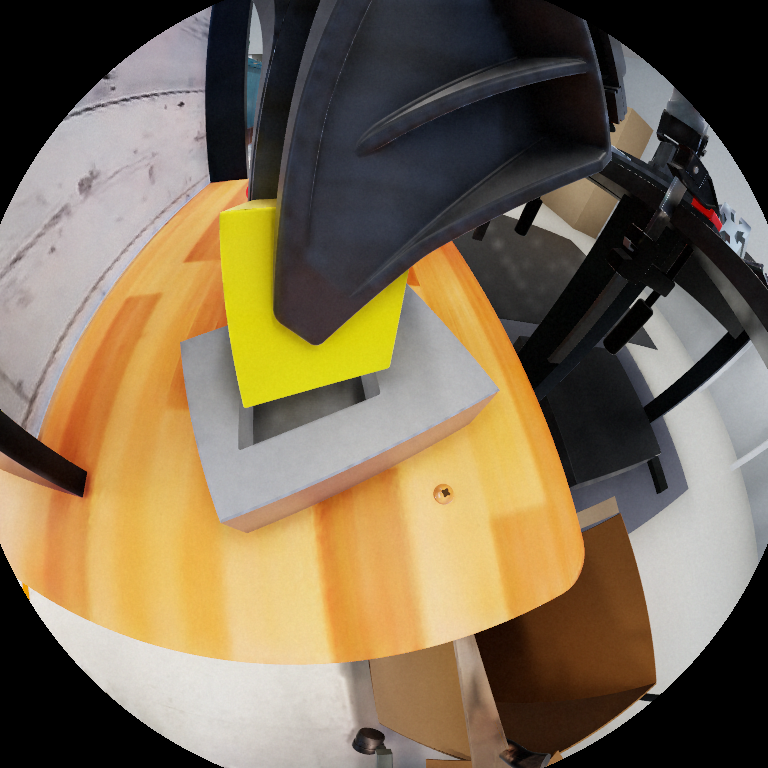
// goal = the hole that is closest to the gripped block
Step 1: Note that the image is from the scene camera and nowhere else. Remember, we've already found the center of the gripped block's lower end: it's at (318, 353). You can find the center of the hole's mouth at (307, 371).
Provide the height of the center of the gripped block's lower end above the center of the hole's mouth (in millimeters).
6.5

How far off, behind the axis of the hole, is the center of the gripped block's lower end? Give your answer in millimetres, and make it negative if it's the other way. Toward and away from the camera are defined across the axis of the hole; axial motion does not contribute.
+1.3

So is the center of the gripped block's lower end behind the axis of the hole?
yes

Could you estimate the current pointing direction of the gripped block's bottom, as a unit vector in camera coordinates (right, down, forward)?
[-0.15, 0.77, 0.62]

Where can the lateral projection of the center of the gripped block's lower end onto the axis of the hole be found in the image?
(307, 357)

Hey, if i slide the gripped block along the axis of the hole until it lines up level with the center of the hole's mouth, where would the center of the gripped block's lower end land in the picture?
(318, 367)

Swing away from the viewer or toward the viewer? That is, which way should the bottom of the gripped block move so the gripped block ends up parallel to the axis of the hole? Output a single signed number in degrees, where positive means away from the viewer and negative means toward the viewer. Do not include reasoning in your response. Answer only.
+16

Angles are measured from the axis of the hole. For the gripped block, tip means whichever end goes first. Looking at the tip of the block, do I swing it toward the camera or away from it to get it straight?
Away

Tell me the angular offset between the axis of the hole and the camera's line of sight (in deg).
37

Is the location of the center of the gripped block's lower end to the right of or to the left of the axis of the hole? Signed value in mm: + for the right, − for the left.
+3.2

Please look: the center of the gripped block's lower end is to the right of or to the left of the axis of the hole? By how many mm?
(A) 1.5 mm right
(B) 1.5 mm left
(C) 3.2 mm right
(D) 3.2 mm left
C
